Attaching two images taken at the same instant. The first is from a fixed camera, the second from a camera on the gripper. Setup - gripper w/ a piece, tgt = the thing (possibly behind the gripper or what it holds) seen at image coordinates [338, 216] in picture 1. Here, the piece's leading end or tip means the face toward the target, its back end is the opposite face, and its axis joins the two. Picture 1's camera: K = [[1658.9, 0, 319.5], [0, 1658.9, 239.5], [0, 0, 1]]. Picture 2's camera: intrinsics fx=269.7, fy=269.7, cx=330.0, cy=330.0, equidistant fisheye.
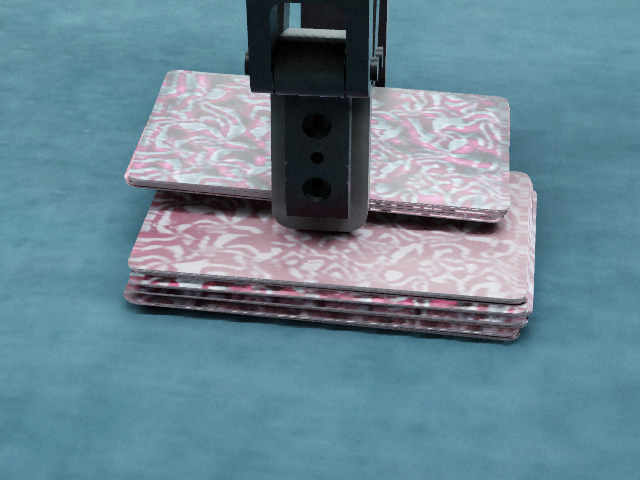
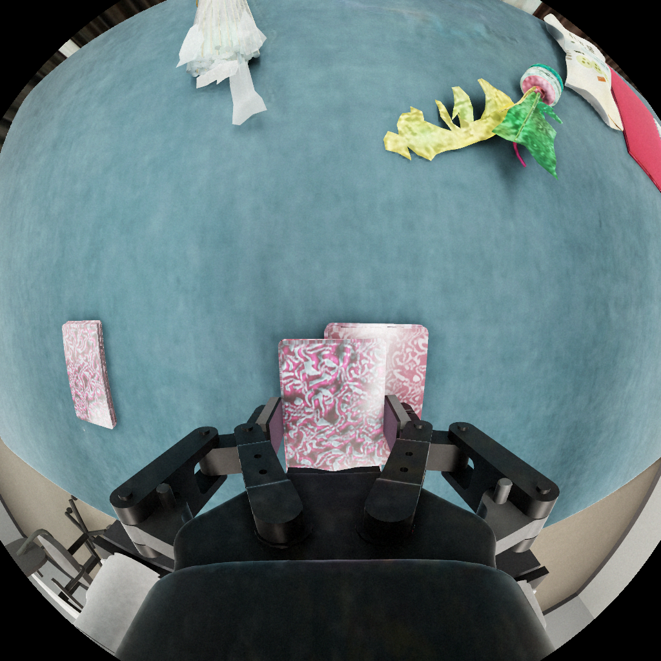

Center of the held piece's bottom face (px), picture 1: [324, 145]
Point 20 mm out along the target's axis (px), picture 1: [340, 141]
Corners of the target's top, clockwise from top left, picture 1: [174, 143], [532, 170], [528, 301], [122, 268]
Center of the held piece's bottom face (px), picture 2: [332, 416]
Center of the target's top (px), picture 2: [375, 403]
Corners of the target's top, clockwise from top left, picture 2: [325, 326], [429, 327], [414, 463], [325, 465]
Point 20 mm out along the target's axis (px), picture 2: [381, 417]
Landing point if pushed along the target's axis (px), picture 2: [333, 413]
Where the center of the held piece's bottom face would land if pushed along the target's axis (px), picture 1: [324, 163]
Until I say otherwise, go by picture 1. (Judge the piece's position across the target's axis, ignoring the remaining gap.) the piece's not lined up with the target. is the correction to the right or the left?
to the right
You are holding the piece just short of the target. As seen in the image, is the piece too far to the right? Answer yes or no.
No
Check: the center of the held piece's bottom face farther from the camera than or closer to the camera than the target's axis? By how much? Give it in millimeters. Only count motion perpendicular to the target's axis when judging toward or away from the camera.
Farther, 25.6 mm
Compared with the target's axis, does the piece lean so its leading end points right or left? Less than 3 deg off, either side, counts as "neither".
neither
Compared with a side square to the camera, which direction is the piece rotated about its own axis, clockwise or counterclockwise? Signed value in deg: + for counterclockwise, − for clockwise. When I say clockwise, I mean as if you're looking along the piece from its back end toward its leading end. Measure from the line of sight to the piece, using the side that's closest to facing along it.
-5
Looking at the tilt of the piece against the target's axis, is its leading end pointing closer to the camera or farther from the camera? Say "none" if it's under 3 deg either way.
none
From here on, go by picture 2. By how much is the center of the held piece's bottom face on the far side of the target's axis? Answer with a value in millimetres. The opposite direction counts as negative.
1.5
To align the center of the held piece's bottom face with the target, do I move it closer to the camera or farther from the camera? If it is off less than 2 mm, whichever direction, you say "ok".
ok
